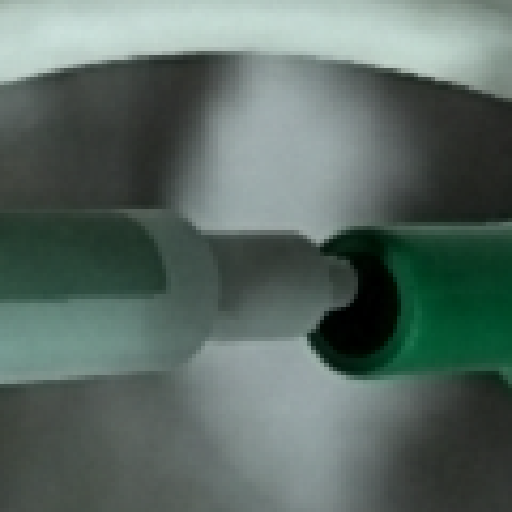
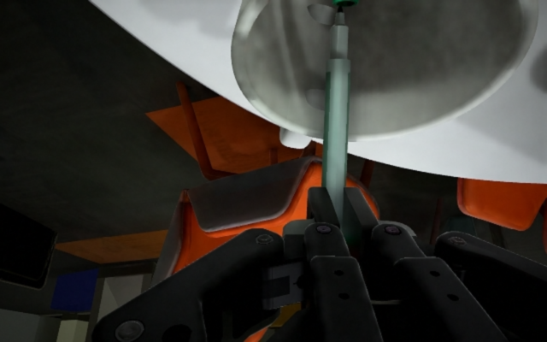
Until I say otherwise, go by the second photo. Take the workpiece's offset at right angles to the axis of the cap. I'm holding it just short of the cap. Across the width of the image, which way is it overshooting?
To the left.
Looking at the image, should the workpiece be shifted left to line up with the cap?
No
